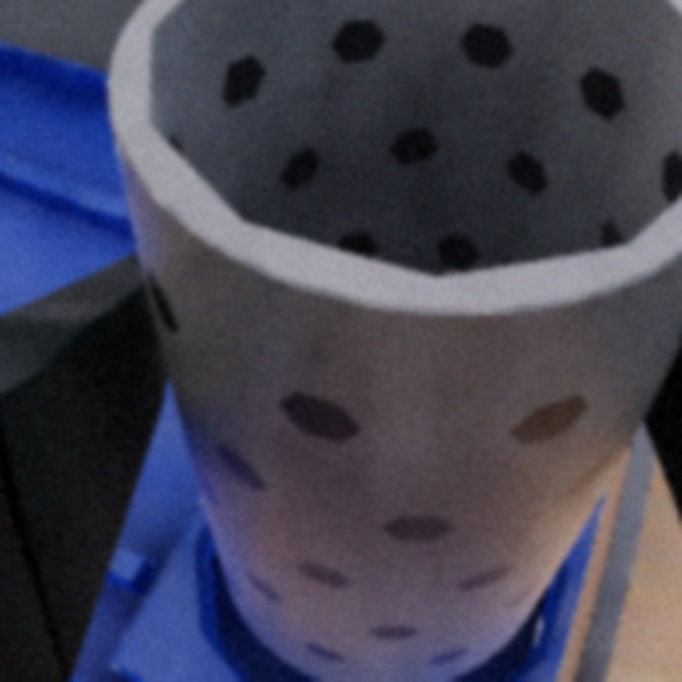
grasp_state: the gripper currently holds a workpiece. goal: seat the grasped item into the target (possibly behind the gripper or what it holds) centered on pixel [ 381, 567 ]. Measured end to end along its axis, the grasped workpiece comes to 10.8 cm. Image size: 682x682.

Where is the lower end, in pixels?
[385, 542]
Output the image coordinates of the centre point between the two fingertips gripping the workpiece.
[409, 297]
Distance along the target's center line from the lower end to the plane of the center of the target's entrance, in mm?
3 mm
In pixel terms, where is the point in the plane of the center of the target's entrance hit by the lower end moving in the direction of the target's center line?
[385, 547]
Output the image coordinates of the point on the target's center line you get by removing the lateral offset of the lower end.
[382, 563]
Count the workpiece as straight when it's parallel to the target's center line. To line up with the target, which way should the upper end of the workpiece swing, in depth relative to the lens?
Toward the lens
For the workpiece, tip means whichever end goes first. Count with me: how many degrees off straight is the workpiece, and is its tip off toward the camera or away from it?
2 degrees, toward the camera.
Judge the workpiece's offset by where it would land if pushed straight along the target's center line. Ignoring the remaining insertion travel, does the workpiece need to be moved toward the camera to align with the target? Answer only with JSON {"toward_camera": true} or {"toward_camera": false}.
{"toward_camera": true}
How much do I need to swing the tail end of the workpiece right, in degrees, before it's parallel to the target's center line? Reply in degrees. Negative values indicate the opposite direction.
0
